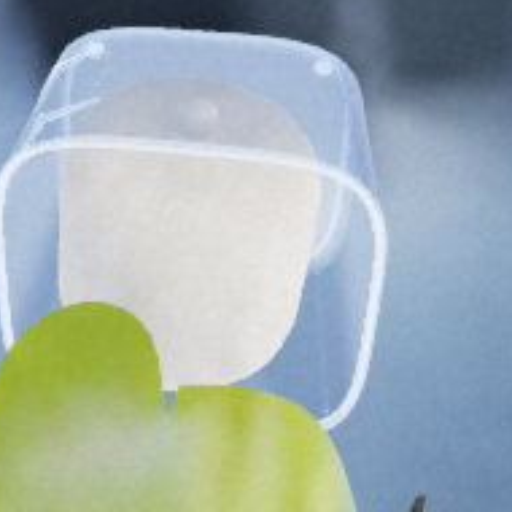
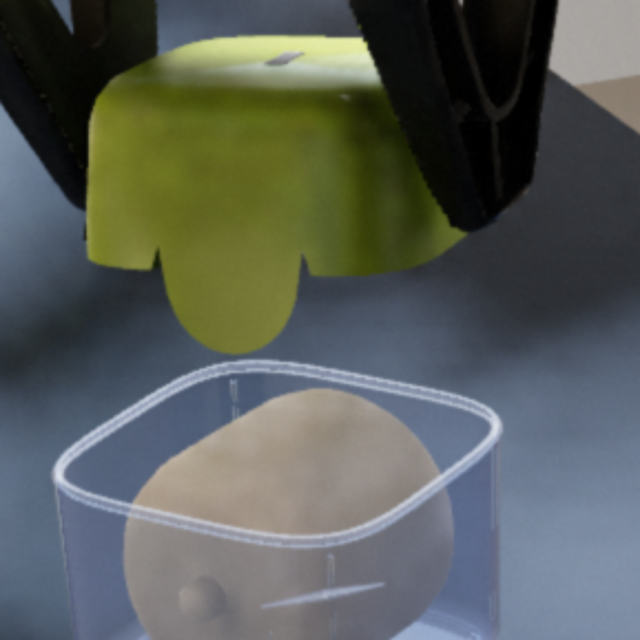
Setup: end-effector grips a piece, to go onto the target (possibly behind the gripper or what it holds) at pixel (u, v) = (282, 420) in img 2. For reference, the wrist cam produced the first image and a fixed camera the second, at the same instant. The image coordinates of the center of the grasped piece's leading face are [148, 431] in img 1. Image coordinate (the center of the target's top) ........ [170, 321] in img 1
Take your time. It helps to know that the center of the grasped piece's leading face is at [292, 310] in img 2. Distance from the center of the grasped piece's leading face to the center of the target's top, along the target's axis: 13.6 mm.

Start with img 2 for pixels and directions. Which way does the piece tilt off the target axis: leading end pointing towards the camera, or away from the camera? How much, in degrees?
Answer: Towards, 9.3°
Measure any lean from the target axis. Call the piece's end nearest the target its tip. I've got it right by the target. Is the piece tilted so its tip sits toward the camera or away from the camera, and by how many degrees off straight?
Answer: Tip toward the camera, 9.3°
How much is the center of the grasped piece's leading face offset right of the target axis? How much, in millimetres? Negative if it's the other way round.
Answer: 1.9
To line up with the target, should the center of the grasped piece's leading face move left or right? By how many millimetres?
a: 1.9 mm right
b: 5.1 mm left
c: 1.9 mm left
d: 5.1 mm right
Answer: c
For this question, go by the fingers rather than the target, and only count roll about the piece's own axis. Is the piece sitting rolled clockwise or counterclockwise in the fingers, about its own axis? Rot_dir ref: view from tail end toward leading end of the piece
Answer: Counterclockwise
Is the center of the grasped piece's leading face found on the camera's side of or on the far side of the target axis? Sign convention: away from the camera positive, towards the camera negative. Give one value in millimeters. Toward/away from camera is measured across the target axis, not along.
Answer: 1.6
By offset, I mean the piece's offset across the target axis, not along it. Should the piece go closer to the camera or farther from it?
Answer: Closer
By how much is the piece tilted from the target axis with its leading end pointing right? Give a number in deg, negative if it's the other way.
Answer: -1.4
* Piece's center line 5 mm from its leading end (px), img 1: [145, 476]
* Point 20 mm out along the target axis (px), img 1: [147, 470]
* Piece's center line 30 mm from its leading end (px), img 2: [284, 64]
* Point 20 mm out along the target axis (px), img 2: [273, 267]
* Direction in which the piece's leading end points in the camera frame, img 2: [0.03, 0.98, 0.21]
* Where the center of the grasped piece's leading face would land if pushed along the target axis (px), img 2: [298, 414]
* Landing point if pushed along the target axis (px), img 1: [164, 335]
